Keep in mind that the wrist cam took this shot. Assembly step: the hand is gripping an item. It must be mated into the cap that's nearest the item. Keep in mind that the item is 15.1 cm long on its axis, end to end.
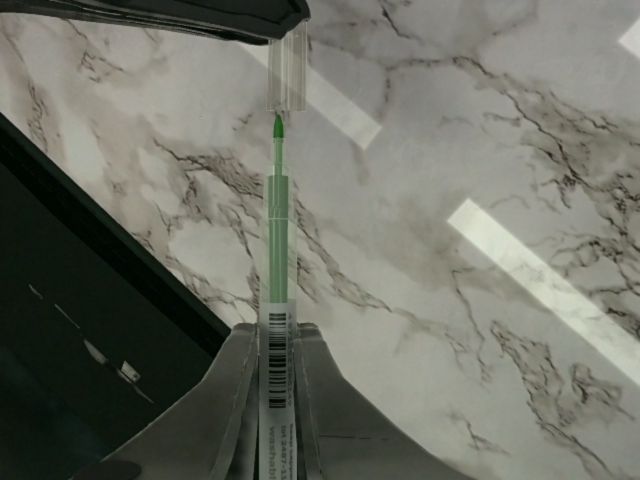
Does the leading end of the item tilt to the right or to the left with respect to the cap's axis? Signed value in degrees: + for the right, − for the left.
-1
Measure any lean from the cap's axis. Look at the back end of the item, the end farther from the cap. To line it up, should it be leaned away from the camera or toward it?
Away
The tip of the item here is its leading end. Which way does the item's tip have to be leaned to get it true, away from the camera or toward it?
Toward
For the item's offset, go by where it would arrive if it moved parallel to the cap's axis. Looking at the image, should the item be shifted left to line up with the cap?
No
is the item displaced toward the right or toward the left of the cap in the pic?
toward the left
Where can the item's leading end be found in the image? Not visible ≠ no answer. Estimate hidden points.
(278, 114)
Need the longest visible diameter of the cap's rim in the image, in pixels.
32
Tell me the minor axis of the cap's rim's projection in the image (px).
1
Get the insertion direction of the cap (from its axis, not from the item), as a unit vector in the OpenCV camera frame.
[0.03, -0.98, -0.21]
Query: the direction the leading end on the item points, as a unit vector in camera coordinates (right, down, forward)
[0.00, -1.00, -0.03]
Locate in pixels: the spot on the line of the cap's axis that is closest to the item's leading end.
(286, 114)
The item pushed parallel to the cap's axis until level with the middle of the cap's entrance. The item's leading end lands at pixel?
(278, 110)
